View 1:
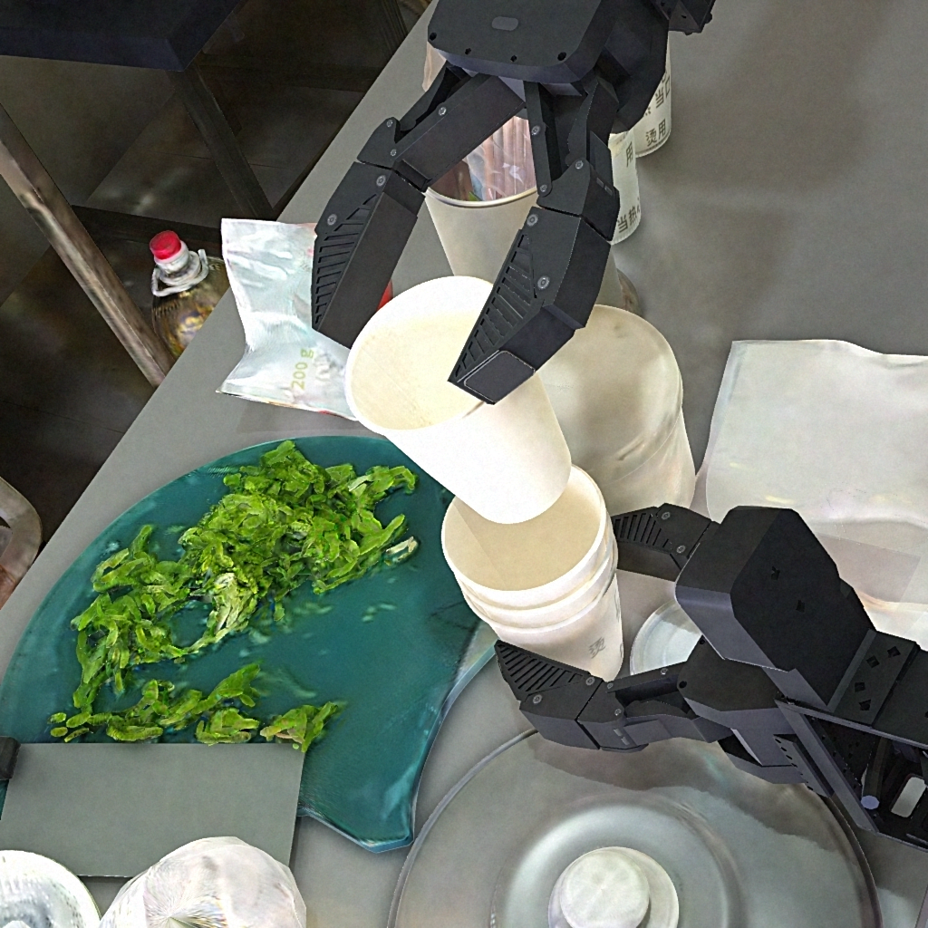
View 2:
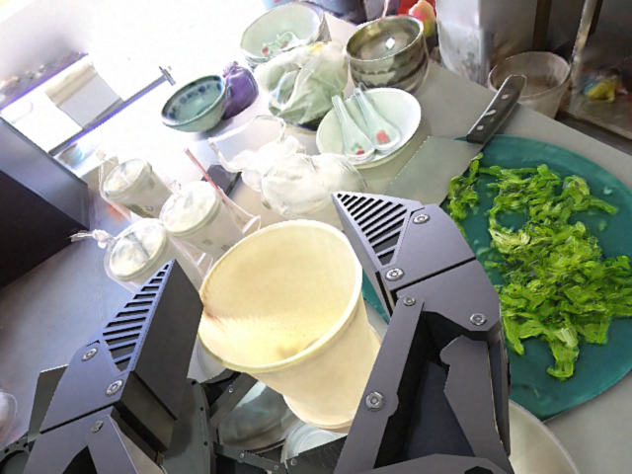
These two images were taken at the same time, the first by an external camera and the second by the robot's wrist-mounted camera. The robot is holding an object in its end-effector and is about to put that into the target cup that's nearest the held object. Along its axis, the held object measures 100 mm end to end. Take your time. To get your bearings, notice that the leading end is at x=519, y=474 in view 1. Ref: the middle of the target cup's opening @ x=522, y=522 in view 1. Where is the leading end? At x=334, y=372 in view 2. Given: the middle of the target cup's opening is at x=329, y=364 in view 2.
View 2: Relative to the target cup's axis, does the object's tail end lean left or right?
Right
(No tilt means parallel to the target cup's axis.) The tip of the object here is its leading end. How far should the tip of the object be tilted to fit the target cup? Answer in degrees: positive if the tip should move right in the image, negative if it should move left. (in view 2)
+2°
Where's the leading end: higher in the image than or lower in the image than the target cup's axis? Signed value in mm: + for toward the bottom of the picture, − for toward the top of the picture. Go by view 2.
+10.7
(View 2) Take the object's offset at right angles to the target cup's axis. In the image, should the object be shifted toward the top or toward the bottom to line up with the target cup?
Toward the top
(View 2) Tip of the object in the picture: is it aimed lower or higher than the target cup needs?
lower
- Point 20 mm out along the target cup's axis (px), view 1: x=511, y=498
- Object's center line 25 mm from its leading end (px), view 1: x=498, y=447
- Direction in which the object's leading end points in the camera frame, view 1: [0.41, 0.51, 0.76]
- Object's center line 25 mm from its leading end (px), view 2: x=323, y=355
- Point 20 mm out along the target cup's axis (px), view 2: x=320, y=356
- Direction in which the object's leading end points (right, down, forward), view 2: [0.31, 0.66, 0.69]
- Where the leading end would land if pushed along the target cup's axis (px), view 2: x=343, y=379
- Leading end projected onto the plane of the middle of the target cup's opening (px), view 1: x=528, y=497
